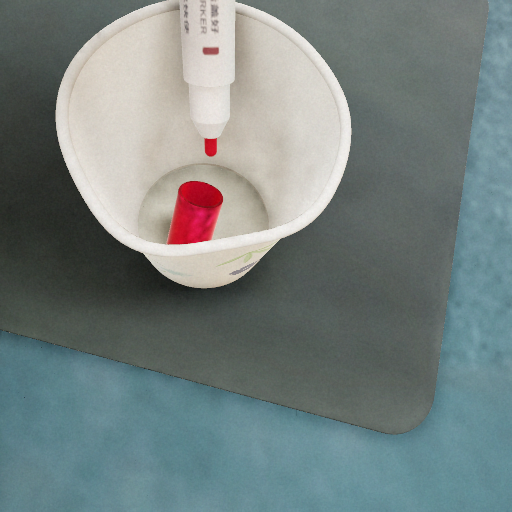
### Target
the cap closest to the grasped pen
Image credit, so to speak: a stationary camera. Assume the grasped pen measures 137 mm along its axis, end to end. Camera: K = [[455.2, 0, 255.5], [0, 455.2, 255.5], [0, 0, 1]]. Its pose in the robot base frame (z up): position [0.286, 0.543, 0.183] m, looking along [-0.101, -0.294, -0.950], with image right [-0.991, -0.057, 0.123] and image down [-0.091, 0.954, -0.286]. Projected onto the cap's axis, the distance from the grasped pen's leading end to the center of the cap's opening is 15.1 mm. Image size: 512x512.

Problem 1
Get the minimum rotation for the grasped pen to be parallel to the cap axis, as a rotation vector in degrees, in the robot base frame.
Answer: [-2, -12, -8]
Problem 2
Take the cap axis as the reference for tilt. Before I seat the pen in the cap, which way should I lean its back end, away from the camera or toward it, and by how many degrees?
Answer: Toward the camera, by 2 degrees.
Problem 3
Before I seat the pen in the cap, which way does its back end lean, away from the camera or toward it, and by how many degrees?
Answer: Away from the camera, by 2 degrees.
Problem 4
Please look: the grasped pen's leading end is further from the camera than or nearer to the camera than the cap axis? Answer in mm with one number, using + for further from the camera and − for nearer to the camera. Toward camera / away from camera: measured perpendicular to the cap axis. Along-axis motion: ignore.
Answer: 0.1
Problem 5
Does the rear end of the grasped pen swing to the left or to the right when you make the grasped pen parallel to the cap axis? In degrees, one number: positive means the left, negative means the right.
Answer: -14
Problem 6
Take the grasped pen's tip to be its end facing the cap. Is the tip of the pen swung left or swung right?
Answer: It's swung right.
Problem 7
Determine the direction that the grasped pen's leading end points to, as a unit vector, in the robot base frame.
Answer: [-0.09, 0.56, -0.82]
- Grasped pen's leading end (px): (210, 155)
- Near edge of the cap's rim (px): (198, 205)
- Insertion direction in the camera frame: [-0.28, 0.72, 0.63]
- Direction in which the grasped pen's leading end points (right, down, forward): [-0.04, 0.78, 0.63]
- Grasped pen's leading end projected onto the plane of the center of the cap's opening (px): (201, 193)
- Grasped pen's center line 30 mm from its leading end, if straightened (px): (234, 62)
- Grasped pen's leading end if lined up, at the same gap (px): (211, 155)
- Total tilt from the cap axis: 14 deg
